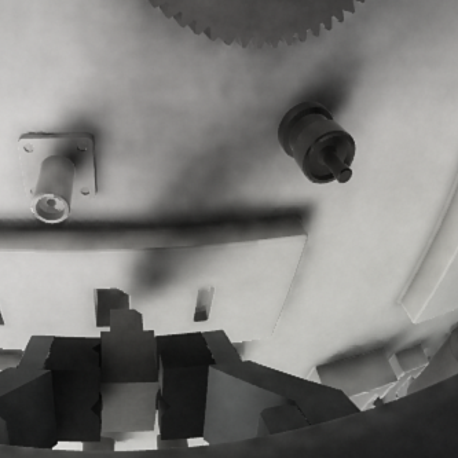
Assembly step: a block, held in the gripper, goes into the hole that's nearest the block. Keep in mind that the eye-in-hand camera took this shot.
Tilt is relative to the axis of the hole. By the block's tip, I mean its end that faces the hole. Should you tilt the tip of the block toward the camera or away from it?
toward

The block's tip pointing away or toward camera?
away

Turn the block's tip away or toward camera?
toward

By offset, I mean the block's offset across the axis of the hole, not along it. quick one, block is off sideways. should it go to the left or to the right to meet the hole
to the left

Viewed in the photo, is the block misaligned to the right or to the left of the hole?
Right

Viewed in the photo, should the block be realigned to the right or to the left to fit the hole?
Left

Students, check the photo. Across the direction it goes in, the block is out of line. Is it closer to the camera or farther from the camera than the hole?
Closer

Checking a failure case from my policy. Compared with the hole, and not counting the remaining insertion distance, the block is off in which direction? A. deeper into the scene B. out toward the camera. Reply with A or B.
B

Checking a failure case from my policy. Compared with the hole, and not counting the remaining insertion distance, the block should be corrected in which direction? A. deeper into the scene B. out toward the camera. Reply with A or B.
A
